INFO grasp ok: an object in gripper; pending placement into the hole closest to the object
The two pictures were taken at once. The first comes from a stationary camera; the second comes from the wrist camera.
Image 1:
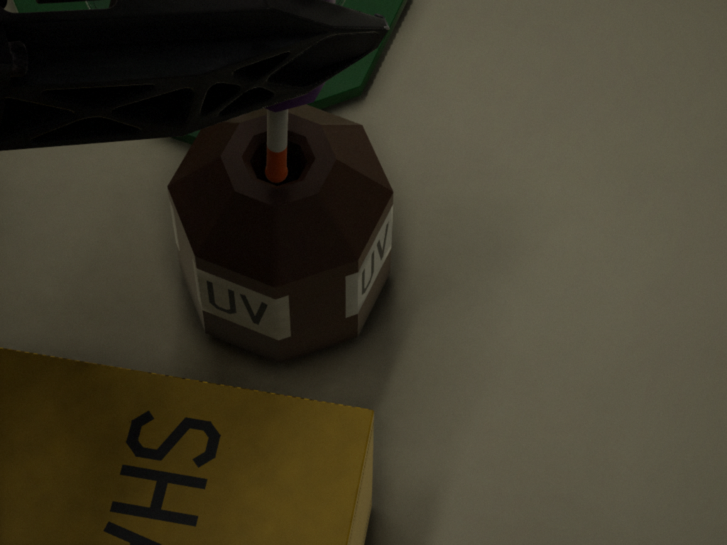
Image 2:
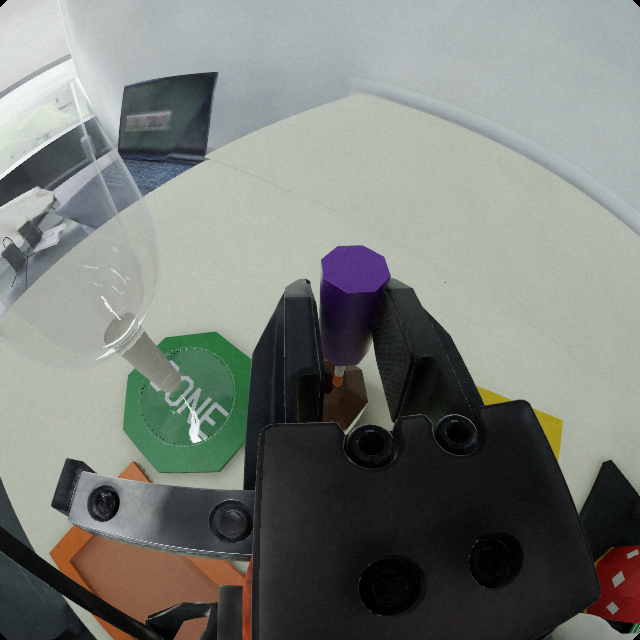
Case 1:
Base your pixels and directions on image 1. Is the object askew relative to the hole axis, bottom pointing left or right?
Left
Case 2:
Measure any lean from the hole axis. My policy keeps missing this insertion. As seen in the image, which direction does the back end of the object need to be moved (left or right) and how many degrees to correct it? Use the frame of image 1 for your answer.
Left, 3 degrees
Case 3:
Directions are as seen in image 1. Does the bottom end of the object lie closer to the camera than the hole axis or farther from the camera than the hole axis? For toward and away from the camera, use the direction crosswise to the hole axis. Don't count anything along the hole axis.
Closer
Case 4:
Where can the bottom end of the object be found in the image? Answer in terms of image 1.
x=276, y=177
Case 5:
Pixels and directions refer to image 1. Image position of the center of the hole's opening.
x=278, y=157
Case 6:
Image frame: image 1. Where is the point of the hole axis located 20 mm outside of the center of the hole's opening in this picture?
x=275, y=101
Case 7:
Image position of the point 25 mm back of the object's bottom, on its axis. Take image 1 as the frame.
x=277, y=105
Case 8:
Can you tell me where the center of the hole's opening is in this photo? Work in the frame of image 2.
x=323, y=381
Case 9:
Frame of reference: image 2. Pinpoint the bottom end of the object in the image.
x=337, y=383
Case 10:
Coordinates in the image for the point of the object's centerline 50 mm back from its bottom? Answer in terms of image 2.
x=347, y=322
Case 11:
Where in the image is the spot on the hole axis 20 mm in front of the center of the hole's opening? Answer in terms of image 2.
x=325, y=364
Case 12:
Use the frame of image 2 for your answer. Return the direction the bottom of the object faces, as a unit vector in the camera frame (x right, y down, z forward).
[-0.02, 0.58, 0.81]
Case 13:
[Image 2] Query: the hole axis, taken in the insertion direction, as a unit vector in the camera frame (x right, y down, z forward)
[-0.02, 0.54, 0.84]
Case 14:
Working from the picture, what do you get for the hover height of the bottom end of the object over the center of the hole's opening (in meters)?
0.0025 m
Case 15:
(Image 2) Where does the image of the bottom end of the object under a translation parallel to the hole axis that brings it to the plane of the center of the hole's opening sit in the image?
x=336, y=385
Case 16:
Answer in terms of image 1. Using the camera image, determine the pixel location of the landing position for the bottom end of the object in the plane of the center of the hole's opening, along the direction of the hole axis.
x=276, y=184
